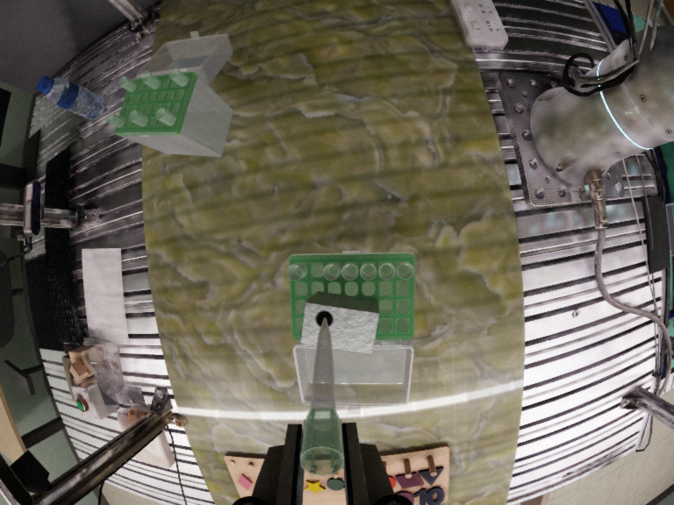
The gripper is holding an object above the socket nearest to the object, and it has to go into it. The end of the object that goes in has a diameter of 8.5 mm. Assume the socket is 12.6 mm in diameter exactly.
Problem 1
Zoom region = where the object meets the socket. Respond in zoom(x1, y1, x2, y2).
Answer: zoom(290, 260, 390, 360)
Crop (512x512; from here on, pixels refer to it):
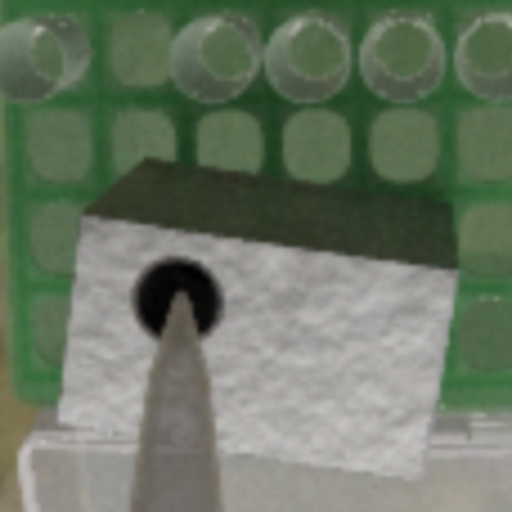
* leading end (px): [181, 296]
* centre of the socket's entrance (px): [177, 301]
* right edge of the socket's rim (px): [218, 303]
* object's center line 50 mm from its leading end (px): [177, 427]
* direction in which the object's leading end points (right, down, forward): [-0.03, -0.11, 0.99]
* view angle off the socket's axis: 16°
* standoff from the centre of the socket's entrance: 2.3 mm
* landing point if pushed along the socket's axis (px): [183, 292]
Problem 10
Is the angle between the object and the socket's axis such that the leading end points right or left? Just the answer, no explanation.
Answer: left
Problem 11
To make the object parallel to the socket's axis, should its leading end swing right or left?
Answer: right
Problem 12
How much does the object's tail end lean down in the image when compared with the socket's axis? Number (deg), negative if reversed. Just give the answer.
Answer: +5
